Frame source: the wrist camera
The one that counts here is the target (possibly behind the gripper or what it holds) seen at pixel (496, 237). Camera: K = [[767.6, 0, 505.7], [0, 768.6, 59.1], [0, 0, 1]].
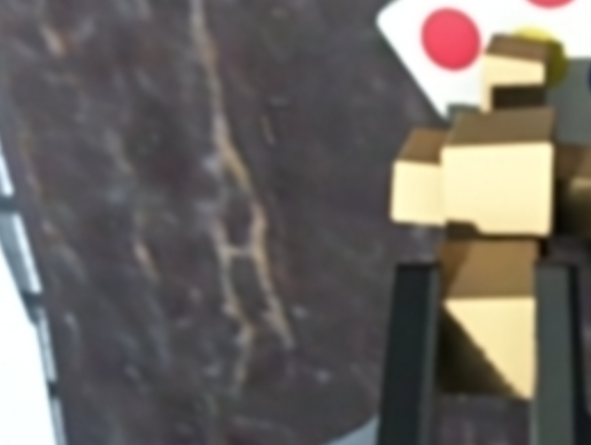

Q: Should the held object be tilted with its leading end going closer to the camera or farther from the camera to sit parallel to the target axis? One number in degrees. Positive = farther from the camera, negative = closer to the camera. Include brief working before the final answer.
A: Leading end at [487, 287]
10 mm back along its center line: [485, 330]
If it were straight, that would be at [478, 327]
The difference has a component of 1.2 px farther from the camera
At about 4.94 px/mm, that's 1.2 / 4.94 = 0.2 mm
Its tail end leans asin(0.2 / 10) = 1° that way, so its leading end points closer to the camera
=> 1
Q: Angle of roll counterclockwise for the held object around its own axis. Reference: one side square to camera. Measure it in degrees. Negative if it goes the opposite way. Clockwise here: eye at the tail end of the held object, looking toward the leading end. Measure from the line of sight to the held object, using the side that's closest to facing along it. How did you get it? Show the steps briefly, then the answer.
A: Across its leading end, its midline runs from [436, 288] to [538, 286]
Square to the camera, that would run from [436, 285] to [538, 289]
So it's rolled about 5° counterclockwise
=> 5
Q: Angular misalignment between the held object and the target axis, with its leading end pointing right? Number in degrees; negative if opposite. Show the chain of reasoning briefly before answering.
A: Leading end at [487, 287]
10 mm back along its center line: [485, 330]
If it were straight, that would be at [478, 327]
The difference has a component of 7.8 px right
At about 6.25 px/mm, that's 7.8 / 6.25 = 1.2 mm
Its tail end leans asin(1.2 / 10) = 7° that way, so its leading end points left
=> -7
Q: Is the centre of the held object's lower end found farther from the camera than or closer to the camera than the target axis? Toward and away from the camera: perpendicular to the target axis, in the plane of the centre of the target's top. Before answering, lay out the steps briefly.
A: Leading end at [487, 287], target at [496, 237]
Gap along the axis ≈ 2.4 mm
Pushed straight on, it lands at [489, 278]
Its miss has a component of 42.0 px farther from the camera
Scale that way ≈ 4.78 px/mm
Offset = 42.0 / 4.78 = 8.8 mm
=> farther
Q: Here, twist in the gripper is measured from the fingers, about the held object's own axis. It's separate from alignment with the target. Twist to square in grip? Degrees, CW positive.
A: +3°
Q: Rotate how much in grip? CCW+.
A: -3°
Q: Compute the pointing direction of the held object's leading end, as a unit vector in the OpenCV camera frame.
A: [0.01, -0.41, 0.91]
